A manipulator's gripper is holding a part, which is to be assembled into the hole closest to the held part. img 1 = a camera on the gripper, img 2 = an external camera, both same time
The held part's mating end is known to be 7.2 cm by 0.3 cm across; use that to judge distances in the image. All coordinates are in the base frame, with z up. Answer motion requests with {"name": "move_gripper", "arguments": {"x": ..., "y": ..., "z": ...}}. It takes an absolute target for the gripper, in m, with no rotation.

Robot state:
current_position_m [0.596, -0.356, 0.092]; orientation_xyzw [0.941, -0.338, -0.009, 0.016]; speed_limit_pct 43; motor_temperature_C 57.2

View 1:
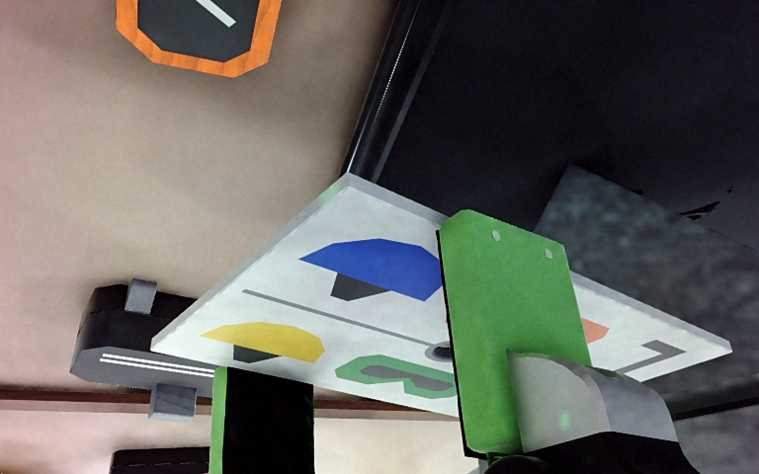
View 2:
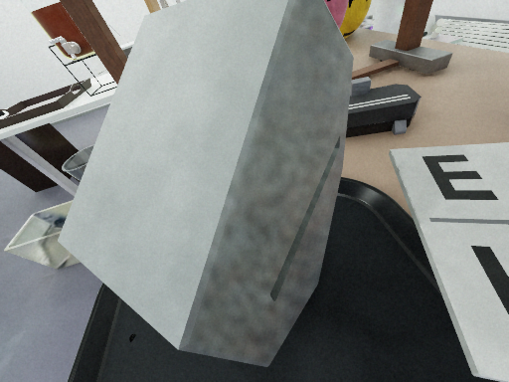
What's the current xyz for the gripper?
[0.596, -0.356, 0.092]
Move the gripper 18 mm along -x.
{"name": "move_gripper", "arguments": {"x": 0.578, "y": -0.356, "z": 0.092}}
